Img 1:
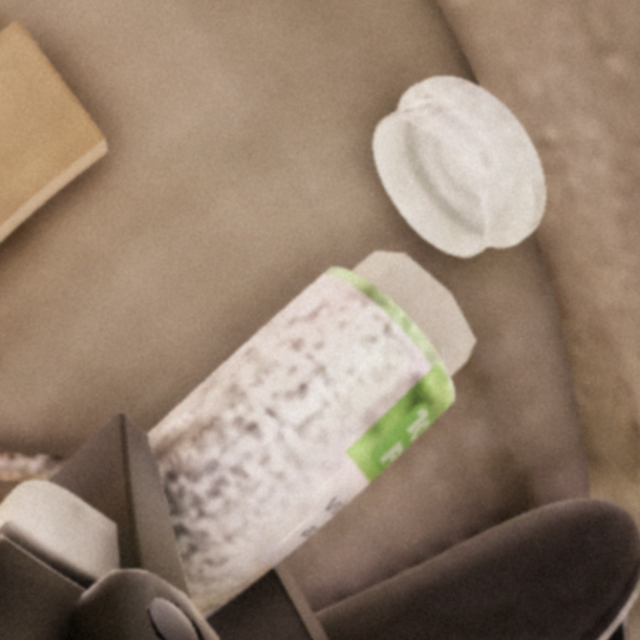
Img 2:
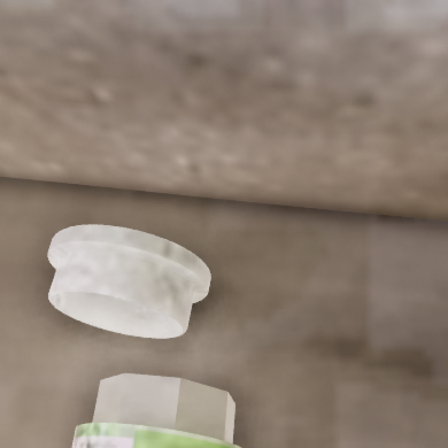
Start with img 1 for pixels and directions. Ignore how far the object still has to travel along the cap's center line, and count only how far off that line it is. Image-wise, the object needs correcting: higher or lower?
Higher
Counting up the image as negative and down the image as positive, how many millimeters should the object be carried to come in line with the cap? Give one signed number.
-15.8 mm
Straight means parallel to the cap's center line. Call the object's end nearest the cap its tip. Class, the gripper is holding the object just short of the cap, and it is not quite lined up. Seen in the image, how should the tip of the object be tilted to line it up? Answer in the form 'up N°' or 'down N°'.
down 5.2°
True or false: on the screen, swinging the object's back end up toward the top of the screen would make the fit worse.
False
